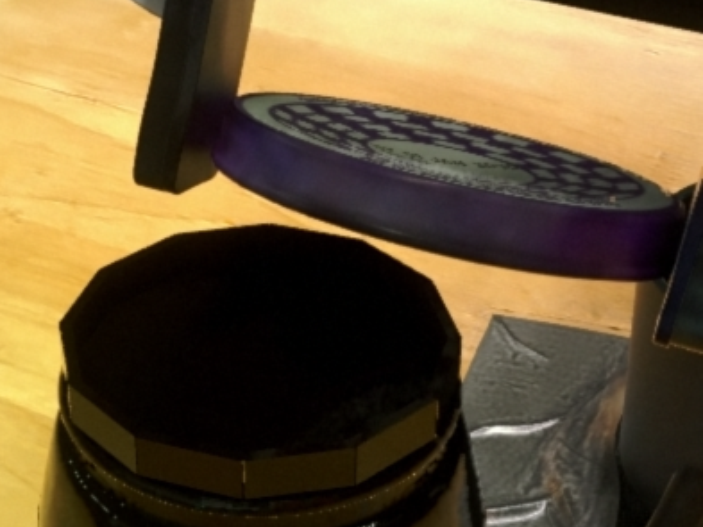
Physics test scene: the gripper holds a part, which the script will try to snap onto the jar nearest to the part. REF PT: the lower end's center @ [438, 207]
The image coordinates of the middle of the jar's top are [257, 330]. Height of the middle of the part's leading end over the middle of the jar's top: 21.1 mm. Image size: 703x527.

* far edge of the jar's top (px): [267, 223]
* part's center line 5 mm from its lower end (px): [446, 174]
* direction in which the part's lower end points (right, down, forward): [-0.20, 0.96, 0.17]
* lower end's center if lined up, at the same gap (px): [255, 211]
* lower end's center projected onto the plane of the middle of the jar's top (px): [433, 327]
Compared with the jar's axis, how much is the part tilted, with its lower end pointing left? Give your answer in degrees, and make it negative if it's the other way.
+12
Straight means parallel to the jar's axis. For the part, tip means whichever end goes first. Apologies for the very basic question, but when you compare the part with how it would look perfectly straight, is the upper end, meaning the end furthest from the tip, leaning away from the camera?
Yes
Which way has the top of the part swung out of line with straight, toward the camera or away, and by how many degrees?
Away from the camera, 21°
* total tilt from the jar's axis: 24 degrees
